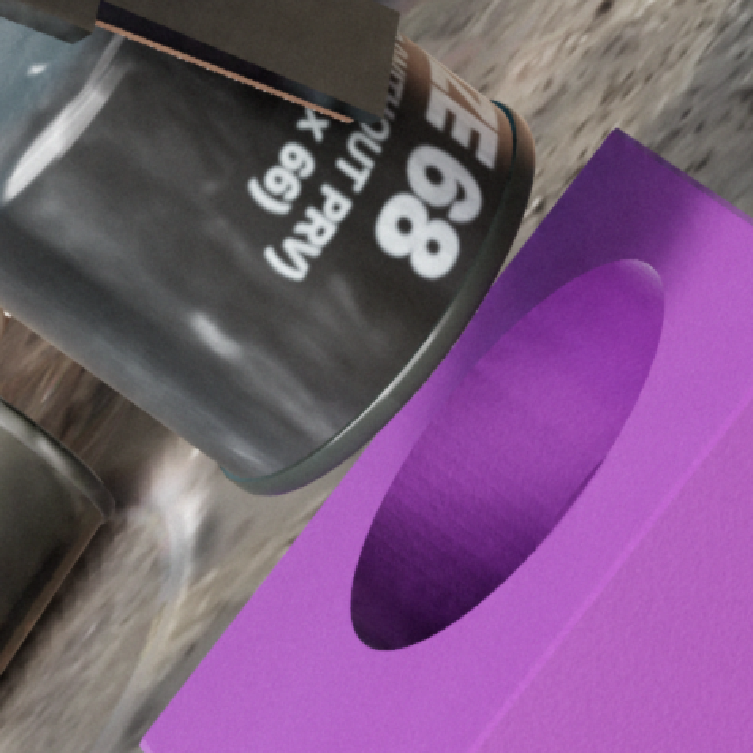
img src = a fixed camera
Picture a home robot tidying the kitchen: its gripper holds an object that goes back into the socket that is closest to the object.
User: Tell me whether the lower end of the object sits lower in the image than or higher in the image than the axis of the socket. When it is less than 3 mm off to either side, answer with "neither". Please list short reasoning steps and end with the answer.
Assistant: Leading end at [389, 309], socket at [504, 453]
Gap along the axis ≈ 26.2 mm
Pushed straight in, it lands at [523, 411]
Its miss has a component of 45.0 px toward the top of the picture
Scale that way ≈ 6.81 px/mm
Offset = 45.0 / 6.81 = 6.6 mm
Answer: higher
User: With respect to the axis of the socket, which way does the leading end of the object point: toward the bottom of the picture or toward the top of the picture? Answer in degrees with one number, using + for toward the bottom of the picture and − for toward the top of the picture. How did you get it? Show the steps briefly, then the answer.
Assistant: Leading end at [389, 309]
50 mm back along its center line: [124, 113]
If it were straight, that would be at [124, 108]
The difference has a component of 4.0 px toward the bottom of the picture
At about 7.02 px/mm, that's 4.0 / 7.02 = 0.6 mm
Its rear end leans asin(0.6 / 50) = 1° that way, so its leading end points toward the top of the picture
Answer: -1
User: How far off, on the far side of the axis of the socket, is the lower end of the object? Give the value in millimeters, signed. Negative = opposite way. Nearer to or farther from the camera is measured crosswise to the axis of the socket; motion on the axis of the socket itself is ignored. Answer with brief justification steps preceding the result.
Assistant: Leading end at [389, 309], socket at [504, 453]
Gap along the axis ≈ 26.2 mm
Pushed straight in, it lands at [523, 411]
Its miss has a component of 10.3 px to the far side
Scale that way ≈ 2.34 px/mm
Offset = 10.3 / 2.34 = 4.4 mm
Answer: 4.4
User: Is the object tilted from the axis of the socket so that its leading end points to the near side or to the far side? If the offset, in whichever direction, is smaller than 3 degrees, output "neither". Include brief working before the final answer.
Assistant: If it were straight, the object would be seen about 72° from end-on
It's seen about 70° from end-on
Its rear end leans 72 - 70 = 2° to the near side, so its leading end points to the far side
Answer: neither
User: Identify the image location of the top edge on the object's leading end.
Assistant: [526, 123]
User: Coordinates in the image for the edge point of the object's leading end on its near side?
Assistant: [455, 358]
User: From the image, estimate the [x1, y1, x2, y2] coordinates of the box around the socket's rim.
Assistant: [351, 259, 664, 650]
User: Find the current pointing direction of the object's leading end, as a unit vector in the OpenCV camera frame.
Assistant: [0.76, 0.54, 0.37]
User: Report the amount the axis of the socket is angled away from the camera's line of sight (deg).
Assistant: 70 degrees
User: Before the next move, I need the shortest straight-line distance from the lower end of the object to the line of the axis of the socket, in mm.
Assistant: 7.9 mm
